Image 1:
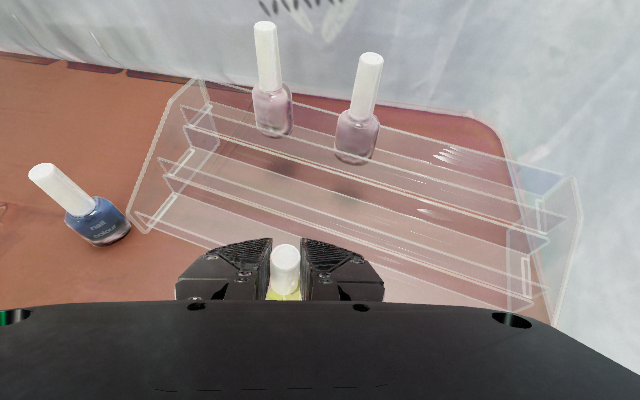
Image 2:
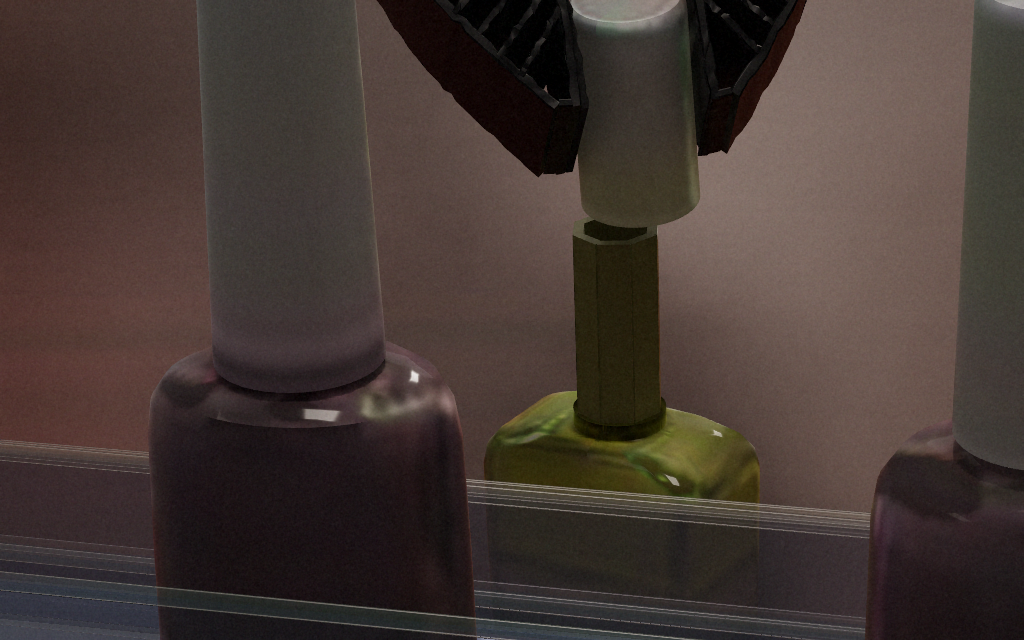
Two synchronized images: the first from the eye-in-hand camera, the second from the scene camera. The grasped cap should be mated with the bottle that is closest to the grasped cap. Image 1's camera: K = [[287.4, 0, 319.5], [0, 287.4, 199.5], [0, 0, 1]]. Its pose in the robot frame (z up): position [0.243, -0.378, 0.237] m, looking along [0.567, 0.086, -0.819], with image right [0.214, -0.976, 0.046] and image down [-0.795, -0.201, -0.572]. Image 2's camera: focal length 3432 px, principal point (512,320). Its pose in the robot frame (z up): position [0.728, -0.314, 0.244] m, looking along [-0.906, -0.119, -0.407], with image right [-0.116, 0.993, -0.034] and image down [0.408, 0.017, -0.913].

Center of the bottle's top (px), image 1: (290,284)
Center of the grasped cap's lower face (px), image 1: (284,281)
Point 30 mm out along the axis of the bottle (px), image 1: (288,265)
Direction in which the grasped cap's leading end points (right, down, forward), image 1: [-0.11, 0.65, 0.75]
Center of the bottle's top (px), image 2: (615,228)
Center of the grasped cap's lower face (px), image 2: (640,198)
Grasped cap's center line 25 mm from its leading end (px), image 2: (628,32)
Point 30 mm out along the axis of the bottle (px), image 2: (610,19)
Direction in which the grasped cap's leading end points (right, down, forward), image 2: [0.08, 0.86, 0.51]
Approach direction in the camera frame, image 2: [0.03, 0.91, 0.41]
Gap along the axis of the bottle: 4.2 mm
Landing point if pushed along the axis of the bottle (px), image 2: (641,226)
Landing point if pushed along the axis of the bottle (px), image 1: (284,284)
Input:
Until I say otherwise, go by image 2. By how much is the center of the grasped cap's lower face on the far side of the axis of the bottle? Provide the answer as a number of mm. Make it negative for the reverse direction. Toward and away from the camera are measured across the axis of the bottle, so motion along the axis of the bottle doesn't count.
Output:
0.3
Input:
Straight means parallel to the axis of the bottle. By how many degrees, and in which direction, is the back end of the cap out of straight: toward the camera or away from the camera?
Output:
7°, toward the camera
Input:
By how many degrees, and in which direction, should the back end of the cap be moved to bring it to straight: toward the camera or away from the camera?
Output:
7°, away from the camera
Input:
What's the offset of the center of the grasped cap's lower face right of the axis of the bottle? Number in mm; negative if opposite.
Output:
3.5
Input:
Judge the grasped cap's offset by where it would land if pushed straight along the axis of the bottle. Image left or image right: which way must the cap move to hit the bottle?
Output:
Image left
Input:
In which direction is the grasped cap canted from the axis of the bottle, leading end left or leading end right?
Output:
Right
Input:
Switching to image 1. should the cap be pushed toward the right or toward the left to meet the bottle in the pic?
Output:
toward the right
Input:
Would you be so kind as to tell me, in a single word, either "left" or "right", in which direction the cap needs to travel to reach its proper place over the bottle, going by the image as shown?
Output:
right
